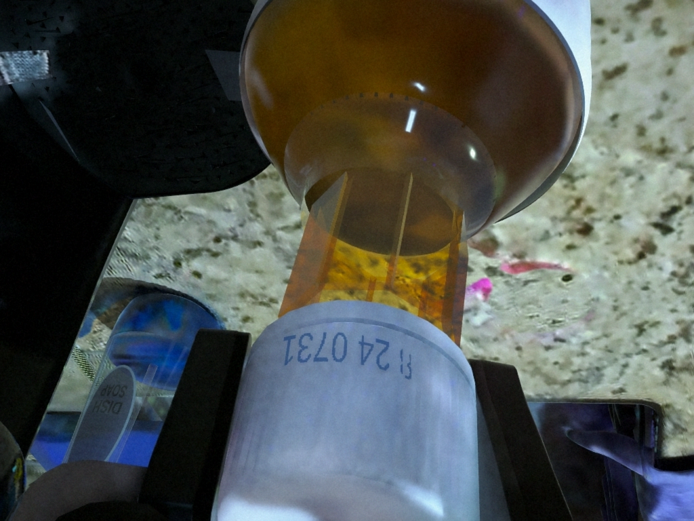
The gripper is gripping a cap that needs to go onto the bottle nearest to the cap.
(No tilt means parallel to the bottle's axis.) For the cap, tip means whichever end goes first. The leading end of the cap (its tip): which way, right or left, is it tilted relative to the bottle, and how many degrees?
Left, 3°
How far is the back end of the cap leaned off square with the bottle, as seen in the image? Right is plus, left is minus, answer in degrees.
3°
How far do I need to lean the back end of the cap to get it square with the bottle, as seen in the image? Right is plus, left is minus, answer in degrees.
-3°
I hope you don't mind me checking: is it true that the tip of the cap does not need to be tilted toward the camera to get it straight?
No
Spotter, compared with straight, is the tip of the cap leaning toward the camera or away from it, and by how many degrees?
Away from the camera, 9°
